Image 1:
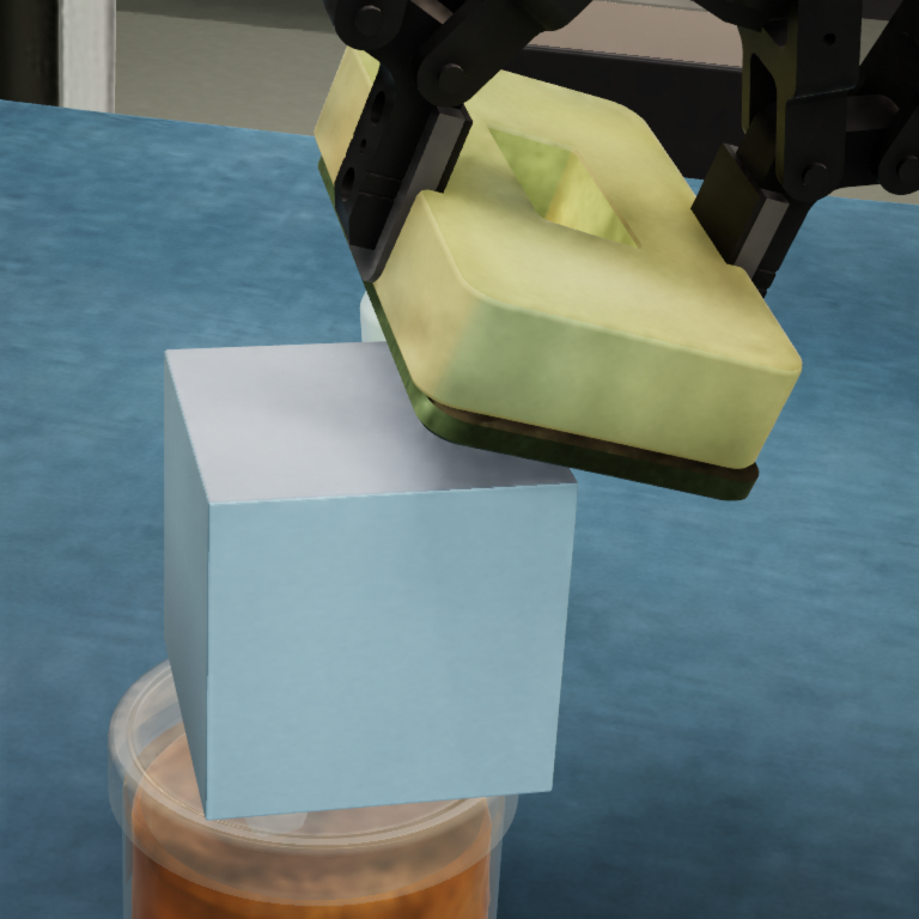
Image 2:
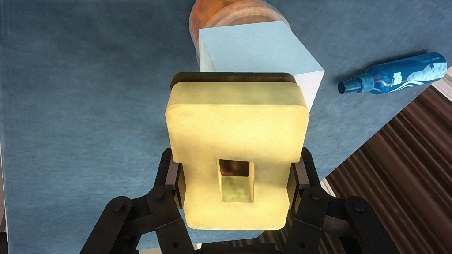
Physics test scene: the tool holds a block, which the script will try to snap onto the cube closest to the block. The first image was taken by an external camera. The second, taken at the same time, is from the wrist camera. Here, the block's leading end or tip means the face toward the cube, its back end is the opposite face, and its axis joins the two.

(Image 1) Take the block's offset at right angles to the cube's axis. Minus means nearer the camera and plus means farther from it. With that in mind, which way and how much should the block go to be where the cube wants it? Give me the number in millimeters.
-8.6 mm
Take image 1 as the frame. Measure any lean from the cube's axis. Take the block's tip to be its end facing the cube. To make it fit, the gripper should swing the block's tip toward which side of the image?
Right
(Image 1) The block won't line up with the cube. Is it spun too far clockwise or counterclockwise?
It's spun 2° too far counterclockwise.
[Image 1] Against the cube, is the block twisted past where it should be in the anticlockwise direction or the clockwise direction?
anticlockwise
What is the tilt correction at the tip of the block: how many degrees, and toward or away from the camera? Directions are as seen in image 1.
4° toward the camera
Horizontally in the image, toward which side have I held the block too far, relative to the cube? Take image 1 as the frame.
The right.
